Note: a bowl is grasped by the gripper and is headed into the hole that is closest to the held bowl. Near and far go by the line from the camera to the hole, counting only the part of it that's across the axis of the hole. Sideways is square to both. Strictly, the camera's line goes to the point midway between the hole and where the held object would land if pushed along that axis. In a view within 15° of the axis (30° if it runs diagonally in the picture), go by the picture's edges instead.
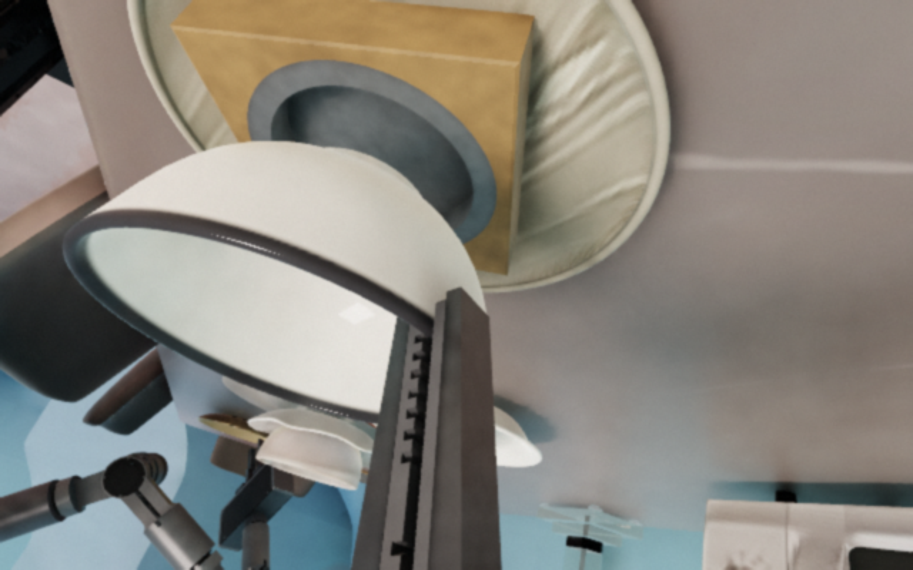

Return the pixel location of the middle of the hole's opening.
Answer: [372, 176]
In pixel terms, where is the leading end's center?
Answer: [361, 200]
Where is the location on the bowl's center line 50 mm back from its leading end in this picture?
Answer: [301, 328]
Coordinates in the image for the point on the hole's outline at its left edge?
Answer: [271, 125]
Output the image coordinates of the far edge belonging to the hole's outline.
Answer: [350, 224]
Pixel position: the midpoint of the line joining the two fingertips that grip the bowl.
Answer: [444, 316]
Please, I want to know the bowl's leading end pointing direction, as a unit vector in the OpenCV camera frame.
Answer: [0.25, -0.83, 0.50]
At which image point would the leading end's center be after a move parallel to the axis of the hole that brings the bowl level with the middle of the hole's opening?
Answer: [382, 156]
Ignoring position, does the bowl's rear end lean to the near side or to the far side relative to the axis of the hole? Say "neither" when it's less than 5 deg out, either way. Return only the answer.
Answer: neither
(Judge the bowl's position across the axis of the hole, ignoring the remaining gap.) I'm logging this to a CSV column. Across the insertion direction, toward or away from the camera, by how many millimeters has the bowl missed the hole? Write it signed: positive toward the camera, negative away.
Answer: 13.0
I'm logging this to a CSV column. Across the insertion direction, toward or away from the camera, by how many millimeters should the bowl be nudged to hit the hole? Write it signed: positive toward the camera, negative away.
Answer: -13.0
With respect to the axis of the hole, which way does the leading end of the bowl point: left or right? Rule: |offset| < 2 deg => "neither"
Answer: neither
